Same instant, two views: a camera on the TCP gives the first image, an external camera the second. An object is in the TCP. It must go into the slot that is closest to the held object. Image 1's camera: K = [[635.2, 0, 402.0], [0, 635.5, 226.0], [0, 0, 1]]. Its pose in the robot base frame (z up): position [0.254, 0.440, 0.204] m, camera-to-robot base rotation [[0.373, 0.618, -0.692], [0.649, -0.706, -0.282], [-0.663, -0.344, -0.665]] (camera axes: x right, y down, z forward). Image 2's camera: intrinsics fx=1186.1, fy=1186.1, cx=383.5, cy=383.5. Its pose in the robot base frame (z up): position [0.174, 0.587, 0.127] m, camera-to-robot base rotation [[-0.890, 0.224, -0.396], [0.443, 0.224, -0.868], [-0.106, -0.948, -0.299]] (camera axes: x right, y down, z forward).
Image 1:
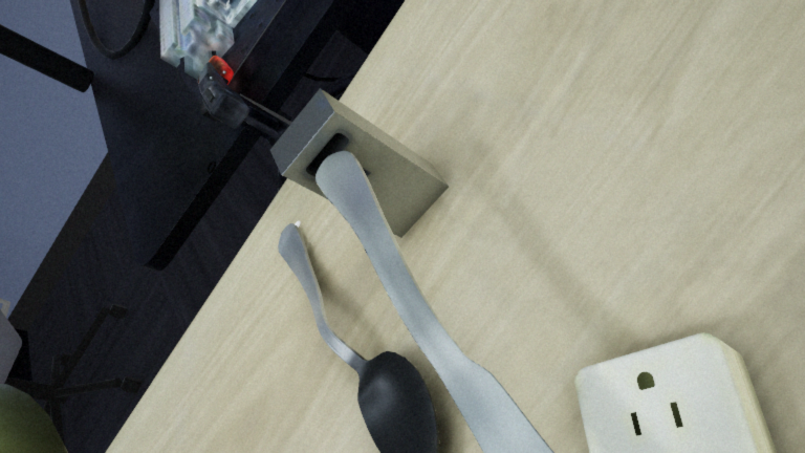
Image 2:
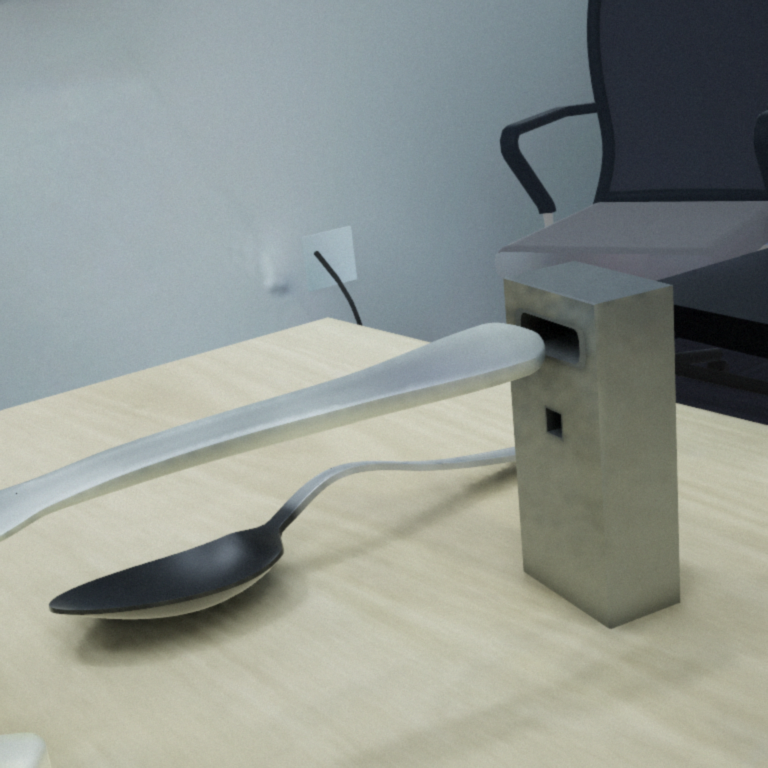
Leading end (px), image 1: (329, 158)
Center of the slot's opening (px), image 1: (327, 155)
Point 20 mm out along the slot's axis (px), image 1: (341, 180)
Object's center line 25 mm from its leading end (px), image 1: (349, 192)
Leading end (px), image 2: (538, 339)
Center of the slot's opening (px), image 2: (549, 338)
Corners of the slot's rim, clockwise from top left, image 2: (519, 311), (578, 330), (580, 367), (522, 345)
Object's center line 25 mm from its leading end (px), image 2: (445, 368)
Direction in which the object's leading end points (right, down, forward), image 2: [0.88, -0.27, 0.38]
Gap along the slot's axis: 3.2 mm
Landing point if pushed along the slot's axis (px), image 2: (549, 336)
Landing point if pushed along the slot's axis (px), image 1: (327, 154)
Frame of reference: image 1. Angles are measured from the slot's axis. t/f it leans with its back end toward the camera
false
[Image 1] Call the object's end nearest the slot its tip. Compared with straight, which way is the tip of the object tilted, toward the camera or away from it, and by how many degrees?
Toward the camera, 3°
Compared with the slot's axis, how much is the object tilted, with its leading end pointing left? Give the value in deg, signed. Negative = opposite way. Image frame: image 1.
1
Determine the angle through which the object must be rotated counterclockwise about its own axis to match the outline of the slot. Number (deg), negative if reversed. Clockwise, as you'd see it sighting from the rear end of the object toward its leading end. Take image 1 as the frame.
14
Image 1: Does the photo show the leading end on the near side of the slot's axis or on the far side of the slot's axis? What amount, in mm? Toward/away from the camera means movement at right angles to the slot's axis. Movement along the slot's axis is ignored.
Near side, 0.6 mm
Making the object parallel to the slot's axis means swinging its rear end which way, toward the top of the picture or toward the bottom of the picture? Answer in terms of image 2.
Up
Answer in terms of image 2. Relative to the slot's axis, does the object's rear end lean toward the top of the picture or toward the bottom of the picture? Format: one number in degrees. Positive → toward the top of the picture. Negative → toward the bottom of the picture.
-3
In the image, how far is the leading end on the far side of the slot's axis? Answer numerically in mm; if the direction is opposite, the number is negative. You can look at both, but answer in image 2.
-0.4
